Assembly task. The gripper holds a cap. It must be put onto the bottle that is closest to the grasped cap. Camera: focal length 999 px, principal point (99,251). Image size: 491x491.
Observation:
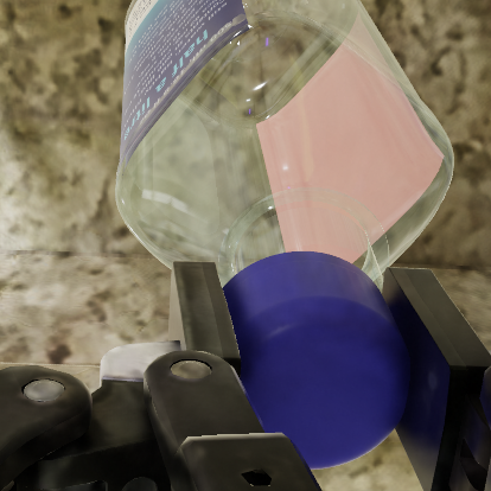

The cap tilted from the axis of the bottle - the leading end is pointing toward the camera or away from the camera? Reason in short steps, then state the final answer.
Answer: Leading end at (295,333)
20 mm back along its center line: (316,398)
If it were straight, that would be at (312,410)
The difference has a component of 10.5 px toward the camera
At about 5.1 px/mm, that's 10.5 / 5.1 = 2.1 mm
Its tail end leans asin(2.1 / 20) = 6° that way, so its leading end points away from the camera
So: away
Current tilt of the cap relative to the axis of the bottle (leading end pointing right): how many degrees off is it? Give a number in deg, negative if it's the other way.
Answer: -3
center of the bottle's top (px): (314,306)
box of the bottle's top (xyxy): [240, 243, 388, 364]
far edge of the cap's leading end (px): (314,408)
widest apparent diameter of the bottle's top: 149 px
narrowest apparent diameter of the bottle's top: 119 px
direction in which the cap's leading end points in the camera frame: [0.02, -0.41, 0.91]
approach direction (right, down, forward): [0.04, -0.52, 0.86]
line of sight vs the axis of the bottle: 35 deg
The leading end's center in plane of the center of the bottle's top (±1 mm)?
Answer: no
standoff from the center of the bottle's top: 7.3 mm
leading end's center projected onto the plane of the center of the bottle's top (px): (290,309)
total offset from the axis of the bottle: 4.1 mm
